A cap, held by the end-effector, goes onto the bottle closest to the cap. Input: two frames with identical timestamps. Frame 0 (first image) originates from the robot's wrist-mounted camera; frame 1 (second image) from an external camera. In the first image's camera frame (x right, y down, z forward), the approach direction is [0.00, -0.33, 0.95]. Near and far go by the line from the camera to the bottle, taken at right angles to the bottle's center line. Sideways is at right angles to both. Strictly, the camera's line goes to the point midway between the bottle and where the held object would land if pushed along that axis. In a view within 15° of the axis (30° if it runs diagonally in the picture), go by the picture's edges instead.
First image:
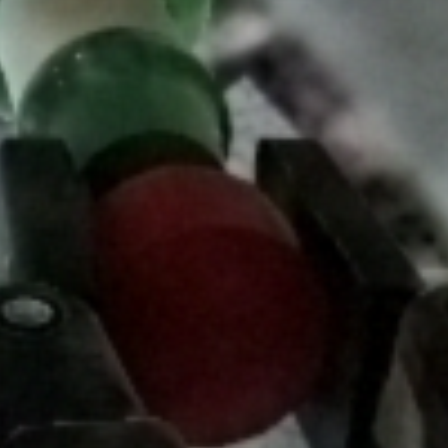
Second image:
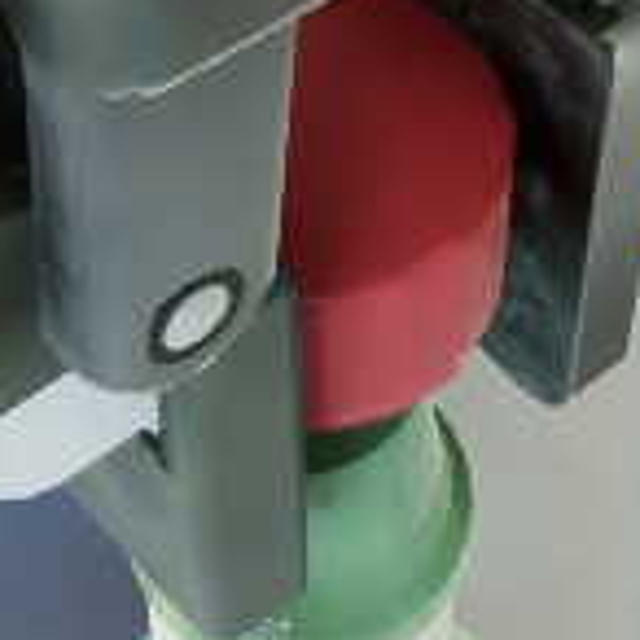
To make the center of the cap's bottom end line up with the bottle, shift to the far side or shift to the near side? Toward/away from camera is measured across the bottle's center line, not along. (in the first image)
Near side
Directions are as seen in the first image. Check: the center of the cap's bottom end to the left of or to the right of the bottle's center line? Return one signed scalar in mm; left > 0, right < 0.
0
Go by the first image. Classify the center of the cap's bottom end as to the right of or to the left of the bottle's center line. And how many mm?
0 mm
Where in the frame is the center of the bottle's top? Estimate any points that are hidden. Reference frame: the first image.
[150, 206]
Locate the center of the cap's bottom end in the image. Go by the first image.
[178, 268]
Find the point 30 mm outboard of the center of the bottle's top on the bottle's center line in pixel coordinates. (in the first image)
[206, 349]
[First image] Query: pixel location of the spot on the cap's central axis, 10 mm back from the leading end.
[197, 316]
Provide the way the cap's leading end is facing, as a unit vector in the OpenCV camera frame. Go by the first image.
[0.00, -0.32, 0.95]
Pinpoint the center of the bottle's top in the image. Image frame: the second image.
[291, 360]
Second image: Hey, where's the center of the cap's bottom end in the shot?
[314, 271]
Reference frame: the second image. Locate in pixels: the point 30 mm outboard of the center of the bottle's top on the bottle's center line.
[277, 78]
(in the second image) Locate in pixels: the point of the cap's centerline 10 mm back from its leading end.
[309, 175]
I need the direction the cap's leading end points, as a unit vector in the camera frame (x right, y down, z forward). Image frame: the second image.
[0.12, 0.57, 0.82]
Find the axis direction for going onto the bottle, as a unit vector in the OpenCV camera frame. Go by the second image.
[0.11, 0.56, 0.82]
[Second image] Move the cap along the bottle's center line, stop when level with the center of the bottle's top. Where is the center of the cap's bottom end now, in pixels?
[317, 367]
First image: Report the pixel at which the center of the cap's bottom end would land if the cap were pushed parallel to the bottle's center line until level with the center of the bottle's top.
[159, 218]
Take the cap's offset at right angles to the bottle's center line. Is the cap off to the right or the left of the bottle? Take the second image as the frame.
It's off to the right.
